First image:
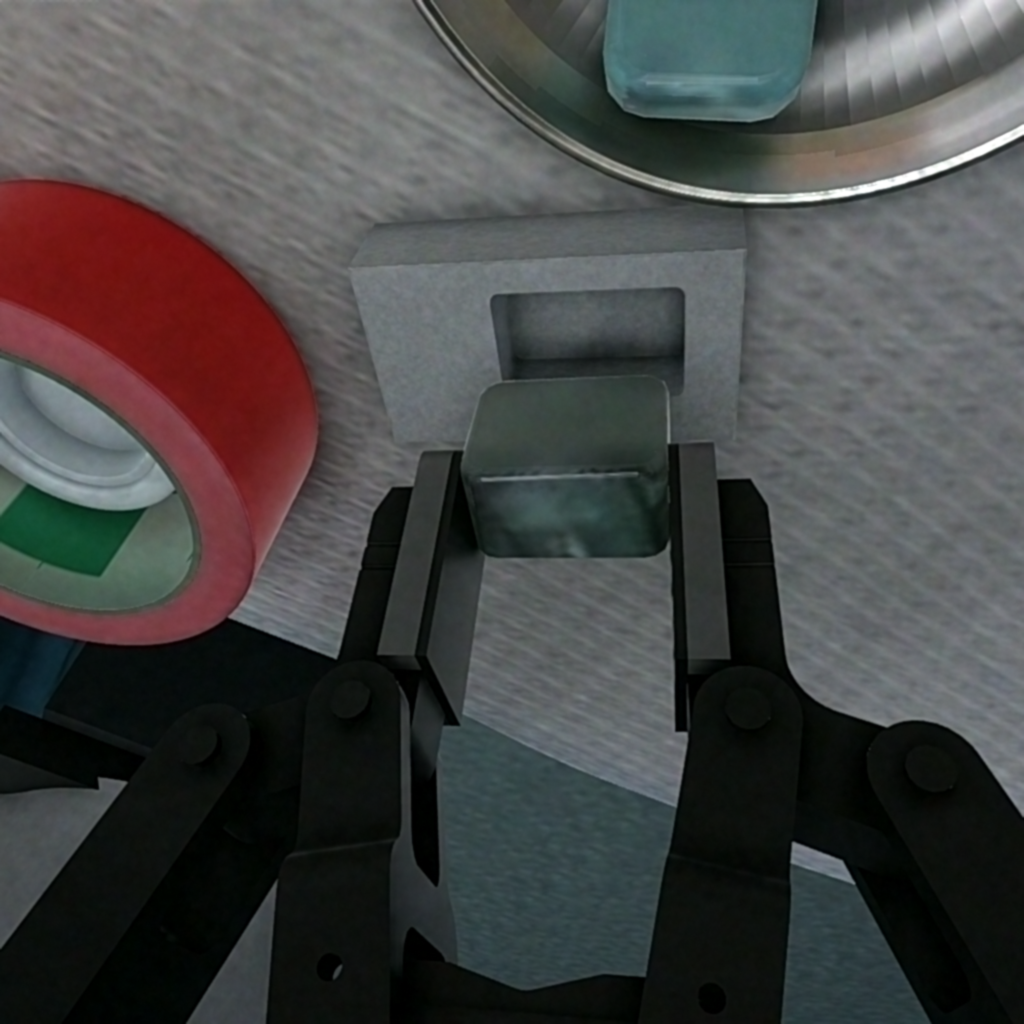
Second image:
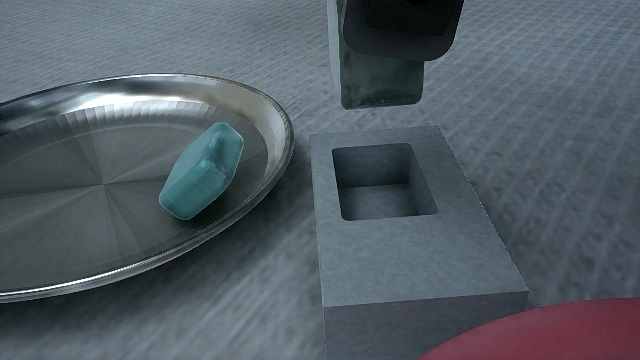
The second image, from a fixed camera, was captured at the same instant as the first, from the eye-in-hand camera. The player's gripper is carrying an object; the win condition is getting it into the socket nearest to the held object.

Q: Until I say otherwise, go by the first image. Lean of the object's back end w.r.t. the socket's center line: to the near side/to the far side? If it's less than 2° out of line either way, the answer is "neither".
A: neither

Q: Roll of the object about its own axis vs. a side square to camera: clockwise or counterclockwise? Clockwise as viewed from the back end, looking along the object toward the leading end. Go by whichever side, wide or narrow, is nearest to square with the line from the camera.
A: Counterclockwise

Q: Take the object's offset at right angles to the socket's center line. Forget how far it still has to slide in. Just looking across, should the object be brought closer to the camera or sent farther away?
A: farther away

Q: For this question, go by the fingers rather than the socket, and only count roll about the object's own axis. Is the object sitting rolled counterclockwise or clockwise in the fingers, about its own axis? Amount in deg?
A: Counterclockwise, 1°
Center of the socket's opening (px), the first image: (588, 346)
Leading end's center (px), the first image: (578, 419)
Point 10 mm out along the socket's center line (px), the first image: (584, 375)
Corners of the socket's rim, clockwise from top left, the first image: (488, 294), (685, 286), (684, 396), (504, 399)
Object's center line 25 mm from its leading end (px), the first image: (564, 518)
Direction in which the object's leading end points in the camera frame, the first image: [0.14, -0.67, 0.73]
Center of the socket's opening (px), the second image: (379, 177)
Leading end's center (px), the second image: (372, 87)
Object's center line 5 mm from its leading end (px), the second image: (372, 67)
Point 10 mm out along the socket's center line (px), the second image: (380, 146)
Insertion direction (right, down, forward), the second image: [0.05, 0.84, 0.54]
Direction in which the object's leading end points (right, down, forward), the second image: [0.06, 0.84, 0.53]
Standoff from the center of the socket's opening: 26.6 mm
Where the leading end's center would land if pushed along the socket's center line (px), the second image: (371, 176)
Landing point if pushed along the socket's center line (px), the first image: (591, 337)

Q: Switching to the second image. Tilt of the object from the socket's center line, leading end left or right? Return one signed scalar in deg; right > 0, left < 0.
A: 0

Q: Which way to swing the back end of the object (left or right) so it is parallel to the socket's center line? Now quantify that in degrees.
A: 0°

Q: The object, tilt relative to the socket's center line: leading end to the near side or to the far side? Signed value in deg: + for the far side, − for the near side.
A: -1
